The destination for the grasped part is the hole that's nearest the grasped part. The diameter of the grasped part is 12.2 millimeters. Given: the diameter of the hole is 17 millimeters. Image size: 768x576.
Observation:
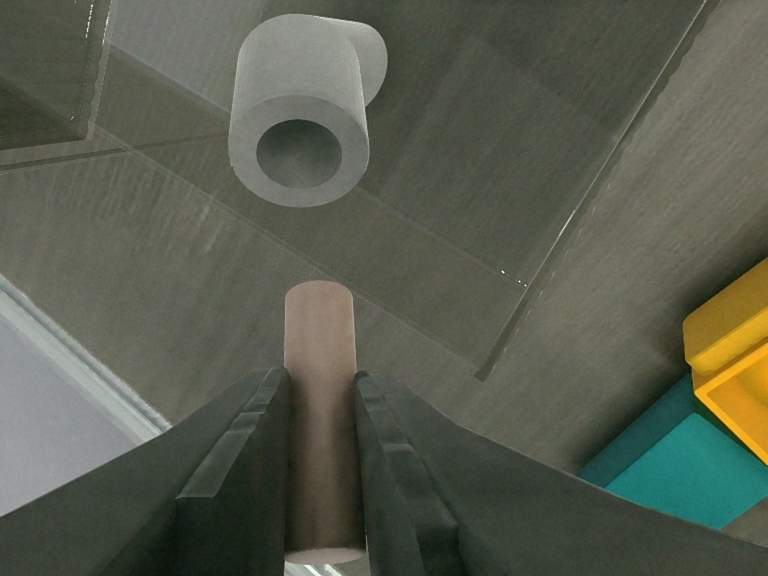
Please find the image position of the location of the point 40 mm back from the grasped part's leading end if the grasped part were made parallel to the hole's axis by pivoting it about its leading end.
[325, 518]
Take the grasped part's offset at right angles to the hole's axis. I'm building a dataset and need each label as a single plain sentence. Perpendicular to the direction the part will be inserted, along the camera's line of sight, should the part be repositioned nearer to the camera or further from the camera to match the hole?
It should be repositioned nearer to the camera.
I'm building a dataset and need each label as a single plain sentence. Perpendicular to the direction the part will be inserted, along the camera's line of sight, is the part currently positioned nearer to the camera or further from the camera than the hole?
It is positioned further from the camera.
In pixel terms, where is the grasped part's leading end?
[319, 299]
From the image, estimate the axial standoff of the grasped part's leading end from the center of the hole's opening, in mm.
28.6 mm
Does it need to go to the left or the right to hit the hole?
left
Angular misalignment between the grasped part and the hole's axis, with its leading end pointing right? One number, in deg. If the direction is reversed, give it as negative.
0
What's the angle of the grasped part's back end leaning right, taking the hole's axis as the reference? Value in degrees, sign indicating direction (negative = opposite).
0
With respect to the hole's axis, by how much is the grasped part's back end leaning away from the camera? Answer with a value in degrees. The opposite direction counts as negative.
6
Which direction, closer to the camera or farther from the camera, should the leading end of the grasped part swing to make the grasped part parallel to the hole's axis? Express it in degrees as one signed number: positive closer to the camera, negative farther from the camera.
-6
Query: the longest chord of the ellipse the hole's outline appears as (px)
86 px
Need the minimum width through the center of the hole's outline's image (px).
69 px
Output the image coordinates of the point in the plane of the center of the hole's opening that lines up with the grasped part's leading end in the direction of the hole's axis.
[316, 195]
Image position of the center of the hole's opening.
[299, 155]
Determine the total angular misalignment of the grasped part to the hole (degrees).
6 degrees
